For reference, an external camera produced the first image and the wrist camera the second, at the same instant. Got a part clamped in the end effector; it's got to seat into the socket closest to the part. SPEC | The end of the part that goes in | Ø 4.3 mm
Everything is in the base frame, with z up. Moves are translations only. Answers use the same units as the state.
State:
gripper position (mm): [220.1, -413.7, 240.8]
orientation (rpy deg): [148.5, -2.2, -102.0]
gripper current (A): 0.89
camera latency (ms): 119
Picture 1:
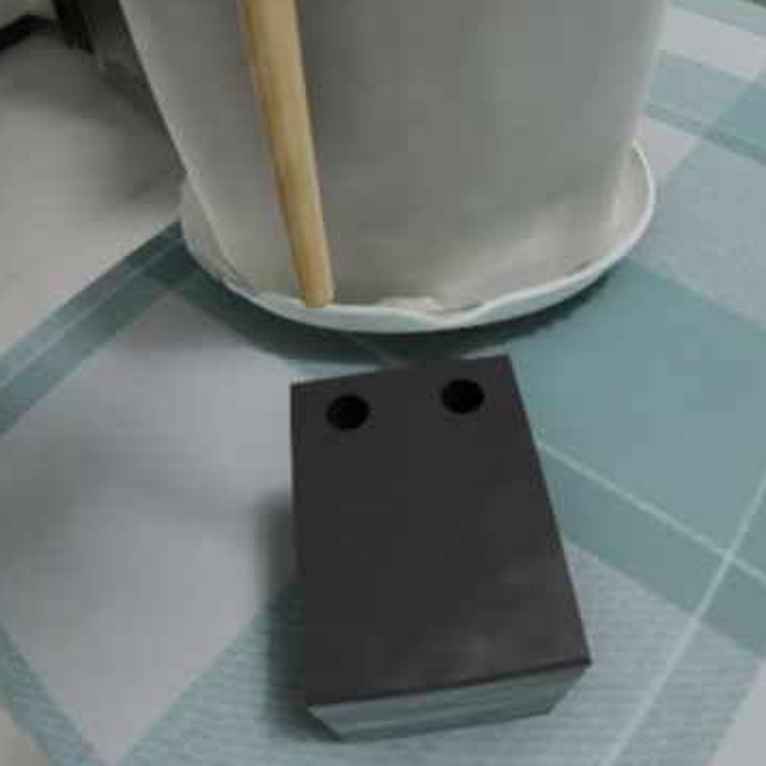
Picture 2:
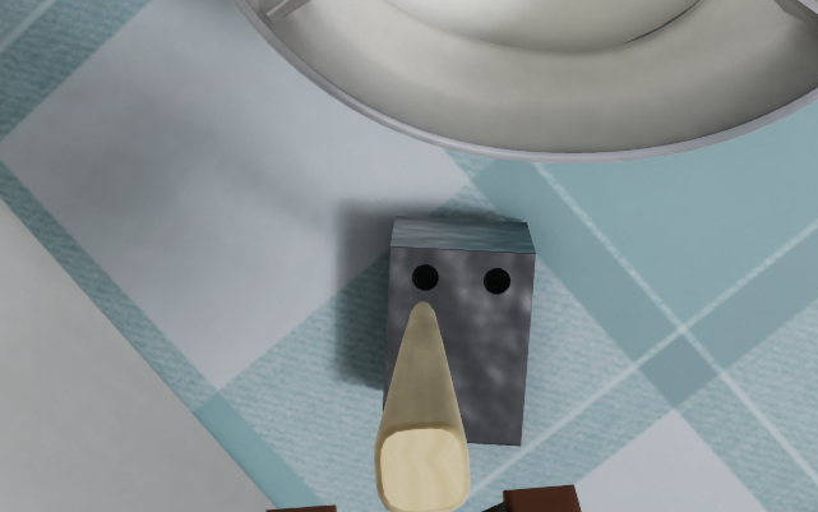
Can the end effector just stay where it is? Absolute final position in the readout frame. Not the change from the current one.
[220.1, -413.7, 240.8]
